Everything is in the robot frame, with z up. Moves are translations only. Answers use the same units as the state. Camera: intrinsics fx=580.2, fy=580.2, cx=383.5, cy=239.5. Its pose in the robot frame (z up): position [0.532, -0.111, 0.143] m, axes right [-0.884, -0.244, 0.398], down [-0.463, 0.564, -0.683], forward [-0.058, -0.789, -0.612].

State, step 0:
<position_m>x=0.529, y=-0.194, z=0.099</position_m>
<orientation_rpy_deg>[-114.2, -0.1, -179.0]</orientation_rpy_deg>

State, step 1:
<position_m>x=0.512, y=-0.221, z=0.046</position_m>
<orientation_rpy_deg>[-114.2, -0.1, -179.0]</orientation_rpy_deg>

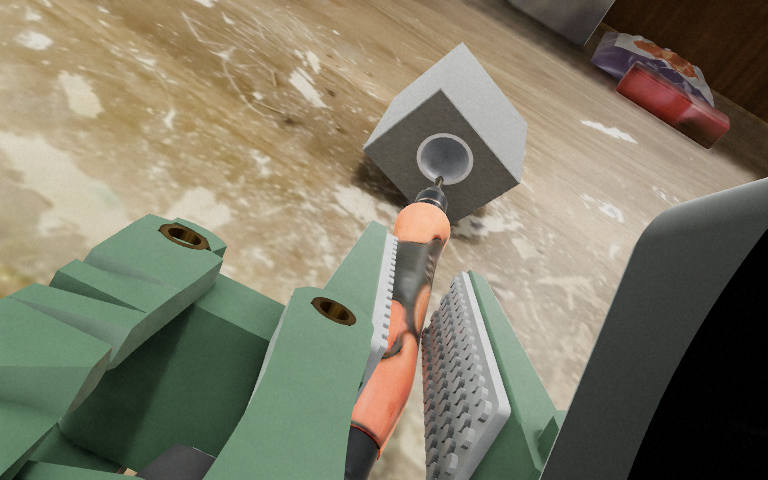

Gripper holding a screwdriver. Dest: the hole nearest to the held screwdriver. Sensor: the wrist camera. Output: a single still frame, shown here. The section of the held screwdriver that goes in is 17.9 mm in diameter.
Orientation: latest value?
[-114.2, -0.1, -179.0]

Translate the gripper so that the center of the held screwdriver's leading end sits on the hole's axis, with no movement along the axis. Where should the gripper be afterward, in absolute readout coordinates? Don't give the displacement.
x=0.512, y=-0.221, z=0.042
